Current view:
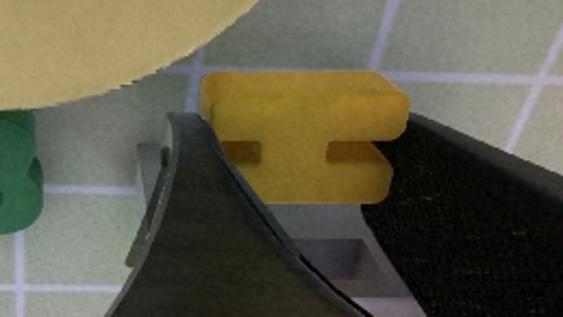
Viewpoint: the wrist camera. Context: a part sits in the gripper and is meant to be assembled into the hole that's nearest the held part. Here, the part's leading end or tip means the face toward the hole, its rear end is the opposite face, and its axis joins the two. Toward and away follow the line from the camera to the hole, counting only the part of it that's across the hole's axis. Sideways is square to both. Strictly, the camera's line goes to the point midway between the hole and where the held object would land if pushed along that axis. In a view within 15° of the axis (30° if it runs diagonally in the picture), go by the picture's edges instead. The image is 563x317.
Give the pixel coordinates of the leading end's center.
[283, 189]
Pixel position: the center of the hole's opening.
[289, 258]
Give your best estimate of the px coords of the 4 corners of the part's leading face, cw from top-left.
[192, 173], [359, 173], [384, 206], [202, 205]
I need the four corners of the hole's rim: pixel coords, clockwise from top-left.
[200, 238], [362, 238], [387, 279], [210, 279]
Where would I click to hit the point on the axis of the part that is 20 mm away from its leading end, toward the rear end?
[300, 94]
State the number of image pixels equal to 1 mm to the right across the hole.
5.2
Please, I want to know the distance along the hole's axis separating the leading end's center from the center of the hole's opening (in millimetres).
19 mm
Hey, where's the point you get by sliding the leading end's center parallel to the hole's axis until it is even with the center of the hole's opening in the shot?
[270, 261]
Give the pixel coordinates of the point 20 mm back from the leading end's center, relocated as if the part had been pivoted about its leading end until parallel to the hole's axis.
[301, 97]
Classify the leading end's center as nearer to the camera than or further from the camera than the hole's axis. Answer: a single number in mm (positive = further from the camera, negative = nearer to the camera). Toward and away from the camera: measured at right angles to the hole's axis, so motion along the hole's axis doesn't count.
-3
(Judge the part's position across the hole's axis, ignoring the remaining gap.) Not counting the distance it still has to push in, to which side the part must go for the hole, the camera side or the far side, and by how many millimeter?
To the far side, 3 mm.
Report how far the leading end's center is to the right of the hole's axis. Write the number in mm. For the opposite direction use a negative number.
-4
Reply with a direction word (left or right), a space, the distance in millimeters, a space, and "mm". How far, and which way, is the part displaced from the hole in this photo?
left 4 mm
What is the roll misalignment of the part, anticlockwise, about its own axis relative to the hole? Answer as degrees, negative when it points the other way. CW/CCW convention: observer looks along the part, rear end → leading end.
0
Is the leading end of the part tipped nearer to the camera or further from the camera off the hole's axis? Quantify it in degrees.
nearer, 3°
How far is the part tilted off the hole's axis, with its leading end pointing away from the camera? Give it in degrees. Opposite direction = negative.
-3
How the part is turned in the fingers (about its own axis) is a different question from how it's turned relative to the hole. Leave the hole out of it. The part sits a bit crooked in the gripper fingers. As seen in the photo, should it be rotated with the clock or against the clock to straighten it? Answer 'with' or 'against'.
against
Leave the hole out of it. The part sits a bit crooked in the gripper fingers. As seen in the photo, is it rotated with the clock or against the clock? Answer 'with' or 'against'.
with
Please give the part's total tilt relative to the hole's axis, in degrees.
3°
